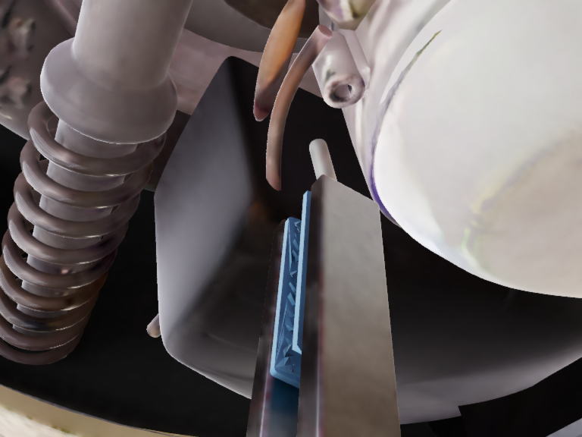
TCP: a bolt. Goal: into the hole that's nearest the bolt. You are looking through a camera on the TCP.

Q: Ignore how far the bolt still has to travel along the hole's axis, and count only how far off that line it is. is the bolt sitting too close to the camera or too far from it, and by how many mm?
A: too far from the camera, 3.0 mm
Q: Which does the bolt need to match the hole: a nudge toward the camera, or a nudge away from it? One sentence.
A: It needs a nudge toward the camera.
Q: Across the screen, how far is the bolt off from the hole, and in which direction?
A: 14.0 mm to the left
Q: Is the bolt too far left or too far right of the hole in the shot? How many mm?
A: Left, 14.0 mm
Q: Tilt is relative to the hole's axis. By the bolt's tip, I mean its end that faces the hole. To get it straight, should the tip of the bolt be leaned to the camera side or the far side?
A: Lean it 7.5° to the camera side.
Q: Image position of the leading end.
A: (317, 144)
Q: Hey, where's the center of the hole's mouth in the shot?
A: (344, 92)
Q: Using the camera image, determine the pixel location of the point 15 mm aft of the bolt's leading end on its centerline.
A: (325, 174)
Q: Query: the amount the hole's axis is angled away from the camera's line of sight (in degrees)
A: 43.9°
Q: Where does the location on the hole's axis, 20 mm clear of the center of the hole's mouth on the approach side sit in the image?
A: (359, 133)
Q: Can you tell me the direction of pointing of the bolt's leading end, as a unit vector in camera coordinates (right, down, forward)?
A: [-0.14, -0.71, 0.69]
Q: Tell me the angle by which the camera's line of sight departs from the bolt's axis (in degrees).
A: 40.1°
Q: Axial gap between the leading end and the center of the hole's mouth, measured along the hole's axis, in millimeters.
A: 16.0 mm
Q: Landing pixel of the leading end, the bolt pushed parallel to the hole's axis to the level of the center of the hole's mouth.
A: (307, 112)
